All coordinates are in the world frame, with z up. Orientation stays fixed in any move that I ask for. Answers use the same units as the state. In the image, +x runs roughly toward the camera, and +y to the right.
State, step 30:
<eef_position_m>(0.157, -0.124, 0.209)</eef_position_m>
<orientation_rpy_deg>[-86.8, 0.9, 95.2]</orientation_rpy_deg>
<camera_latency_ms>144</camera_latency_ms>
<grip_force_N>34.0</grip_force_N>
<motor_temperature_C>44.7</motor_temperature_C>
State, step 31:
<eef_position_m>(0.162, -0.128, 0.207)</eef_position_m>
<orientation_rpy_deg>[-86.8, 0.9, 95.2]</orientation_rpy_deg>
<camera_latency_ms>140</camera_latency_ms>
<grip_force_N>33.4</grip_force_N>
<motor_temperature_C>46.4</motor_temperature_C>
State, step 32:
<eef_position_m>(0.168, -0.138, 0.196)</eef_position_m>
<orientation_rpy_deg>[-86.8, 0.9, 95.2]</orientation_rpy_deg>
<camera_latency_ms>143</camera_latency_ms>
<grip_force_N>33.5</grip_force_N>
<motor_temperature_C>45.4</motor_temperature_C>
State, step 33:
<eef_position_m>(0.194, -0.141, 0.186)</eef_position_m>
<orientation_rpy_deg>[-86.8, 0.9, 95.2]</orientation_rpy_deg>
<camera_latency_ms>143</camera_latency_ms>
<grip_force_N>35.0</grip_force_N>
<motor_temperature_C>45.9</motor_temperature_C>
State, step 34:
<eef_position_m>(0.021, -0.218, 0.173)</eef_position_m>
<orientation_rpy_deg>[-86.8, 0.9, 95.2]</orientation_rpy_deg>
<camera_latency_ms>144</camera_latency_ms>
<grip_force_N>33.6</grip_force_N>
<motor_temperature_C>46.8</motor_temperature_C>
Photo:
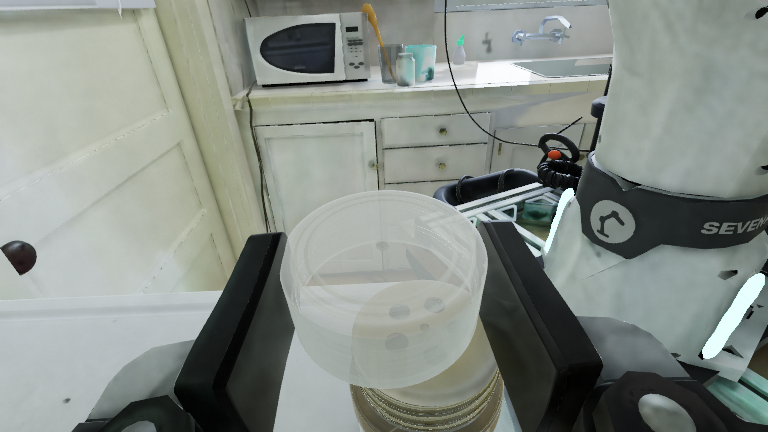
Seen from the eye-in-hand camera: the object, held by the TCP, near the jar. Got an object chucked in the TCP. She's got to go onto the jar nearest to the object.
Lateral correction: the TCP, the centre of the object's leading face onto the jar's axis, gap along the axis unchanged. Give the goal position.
(0.018, -0.208, 0.173)
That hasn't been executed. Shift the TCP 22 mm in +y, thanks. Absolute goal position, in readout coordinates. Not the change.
(0.021, -0.196, 0.173)
